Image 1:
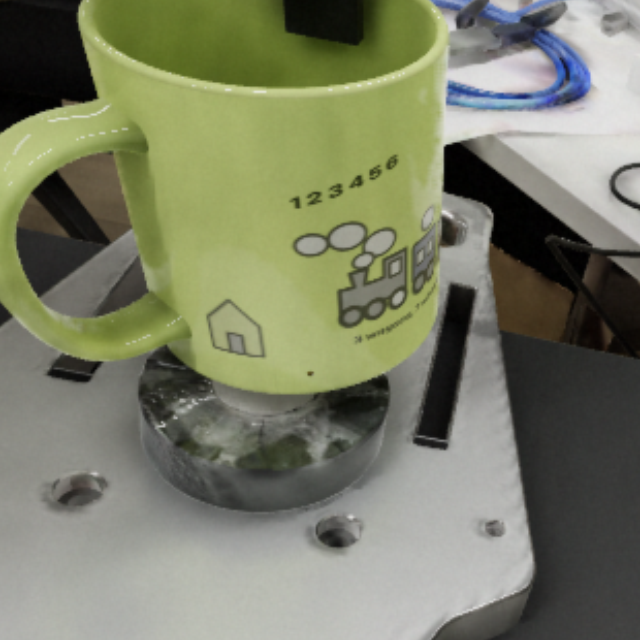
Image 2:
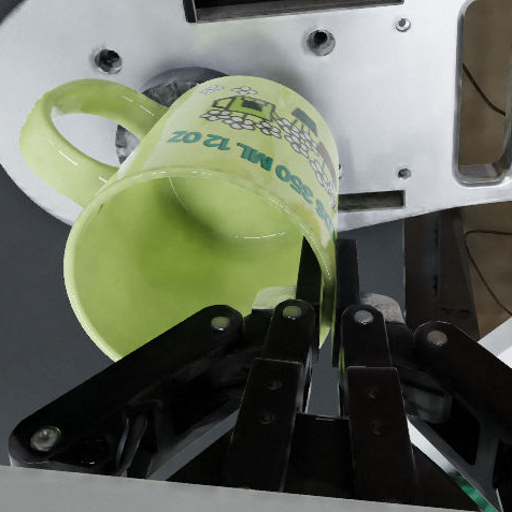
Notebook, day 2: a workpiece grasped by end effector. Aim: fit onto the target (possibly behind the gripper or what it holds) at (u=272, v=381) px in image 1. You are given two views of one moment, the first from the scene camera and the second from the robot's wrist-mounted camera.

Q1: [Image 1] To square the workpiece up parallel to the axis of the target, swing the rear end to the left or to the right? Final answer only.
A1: right
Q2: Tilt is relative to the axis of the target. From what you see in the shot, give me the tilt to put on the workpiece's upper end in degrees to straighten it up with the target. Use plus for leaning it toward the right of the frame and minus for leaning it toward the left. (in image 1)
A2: 8°
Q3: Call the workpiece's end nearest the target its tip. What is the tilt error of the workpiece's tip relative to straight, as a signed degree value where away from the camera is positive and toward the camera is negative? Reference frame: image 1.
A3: +2°
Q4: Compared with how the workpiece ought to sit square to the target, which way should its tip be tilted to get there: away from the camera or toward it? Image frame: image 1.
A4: Toward it
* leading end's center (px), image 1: x=304, y=305
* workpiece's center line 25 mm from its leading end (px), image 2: x=236, y=188
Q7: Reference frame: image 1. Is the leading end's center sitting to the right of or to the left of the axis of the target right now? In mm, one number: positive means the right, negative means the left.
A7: 7
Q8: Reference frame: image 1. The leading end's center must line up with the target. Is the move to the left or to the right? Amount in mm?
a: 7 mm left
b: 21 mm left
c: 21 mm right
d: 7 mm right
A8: a
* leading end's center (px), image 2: x=245, y=163
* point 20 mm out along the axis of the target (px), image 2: x=183, y=175
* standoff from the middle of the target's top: 11 mm
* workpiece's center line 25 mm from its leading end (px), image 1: x=298, y=241
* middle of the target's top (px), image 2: x=190, y=152
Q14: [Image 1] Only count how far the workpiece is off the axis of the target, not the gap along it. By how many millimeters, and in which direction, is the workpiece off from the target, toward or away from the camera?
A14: 26 mm away from the camera
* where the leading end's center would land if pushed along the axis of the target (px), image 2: x=247, y=151
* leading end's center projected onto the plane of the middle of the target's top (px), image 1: x=302, y=330
